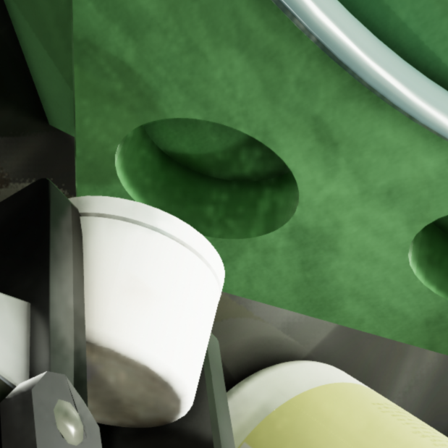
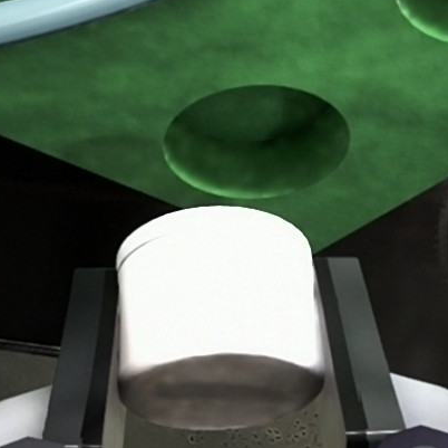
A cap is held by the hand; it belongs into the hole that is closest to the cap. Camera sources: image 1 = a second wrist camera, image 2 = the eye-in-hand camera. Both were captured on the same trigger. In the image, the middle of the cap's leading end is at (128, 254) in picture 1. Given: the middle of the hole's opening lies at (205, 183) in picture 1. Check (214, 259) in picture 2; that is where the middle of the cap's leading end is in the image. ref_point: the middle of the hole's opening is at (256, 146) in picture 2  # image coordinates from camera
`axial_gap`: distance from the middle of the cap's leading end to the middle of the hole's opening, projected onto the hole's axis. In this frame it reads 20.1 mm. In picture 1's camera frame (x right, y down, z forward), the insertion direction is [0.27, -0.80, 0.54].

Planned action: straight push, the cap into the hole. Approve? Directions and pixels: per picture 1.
No. Shift the cap 8 mm to the right and 4 mm away from the viewer. Then slide it straight in.

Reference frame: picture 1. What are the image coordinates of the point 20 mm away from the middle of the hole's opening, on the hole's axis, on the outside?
(173, 280)

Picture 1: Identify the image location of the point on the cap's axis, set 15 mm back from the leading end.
(100, 339)

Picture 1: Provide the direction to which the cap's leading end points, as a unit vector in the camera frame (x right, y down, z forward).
[0.26, -0.80, 0.54]

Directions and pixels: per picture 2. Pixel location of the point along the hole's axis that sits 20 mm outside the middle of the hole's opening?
(265, 247)

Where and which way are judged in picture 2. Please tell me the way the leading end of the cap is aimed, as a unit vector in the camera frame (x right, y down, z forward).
[-0.05, -0.78, 0.62]

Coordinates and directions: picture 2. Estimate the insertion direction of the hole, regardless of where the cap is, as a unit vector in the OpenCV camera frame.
[-0.04, -0.79, 0.61]

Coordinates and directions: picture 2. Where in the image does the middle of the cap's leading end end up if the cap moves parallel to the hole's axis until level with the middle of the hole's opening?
(209, 159)

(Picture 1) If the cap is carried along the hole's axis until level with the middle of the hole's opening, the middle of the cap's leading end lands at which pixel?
(163, 156)

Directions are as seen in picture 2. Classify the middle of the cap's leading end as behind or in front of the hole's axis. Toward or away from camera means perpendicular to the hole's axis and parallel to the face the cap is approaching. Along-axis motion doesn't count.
Behind

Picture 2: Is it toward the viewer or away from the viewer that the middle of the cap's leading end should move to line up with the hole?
Toward

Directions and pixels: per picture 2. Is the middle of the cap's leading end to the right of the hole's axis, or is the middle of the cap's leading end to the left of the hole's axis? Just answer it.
Left

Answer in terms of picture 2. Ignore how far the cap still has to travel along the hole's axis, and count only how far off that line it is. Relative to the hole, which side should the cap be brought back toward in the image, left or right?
Right
